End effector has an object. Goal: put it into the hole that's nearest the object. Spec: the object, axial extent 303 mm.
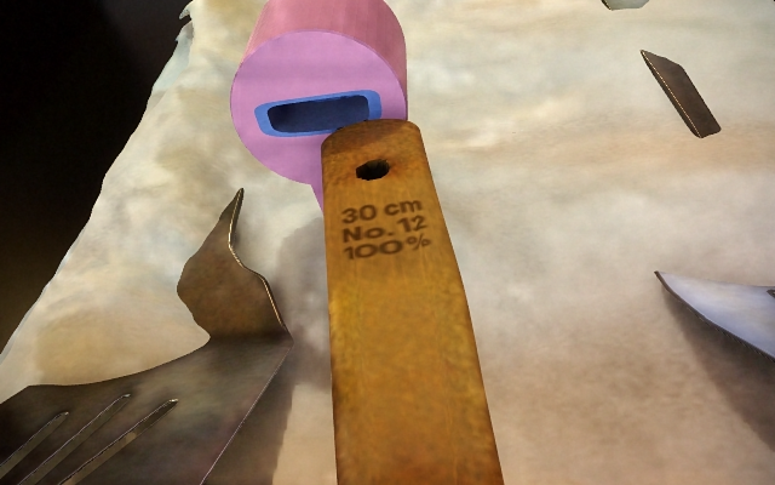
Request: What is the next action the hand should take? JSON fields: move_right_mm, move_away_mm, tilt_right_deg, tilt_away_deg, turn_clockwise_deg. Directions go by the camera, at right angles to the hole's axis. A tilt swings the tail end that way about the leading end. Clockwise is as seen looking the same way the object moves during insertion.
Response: {"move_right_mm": -11.7, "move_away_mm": -2.5, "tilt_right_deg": -6, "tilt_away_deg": 3, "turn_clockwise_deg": 0}
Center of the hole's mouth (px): (319, 115)
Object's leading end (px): (369, 132)
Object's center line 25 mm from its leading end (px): (379, 195)
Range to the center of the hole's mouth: 15.0 cm
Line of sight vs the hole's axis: 31.0 degrees
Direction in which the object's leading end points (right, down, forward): [-0.10, -0.63, 0.77]
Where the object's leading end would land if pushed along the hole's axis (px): (369, 131)
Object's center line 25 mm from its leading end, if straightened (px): (365, 200)
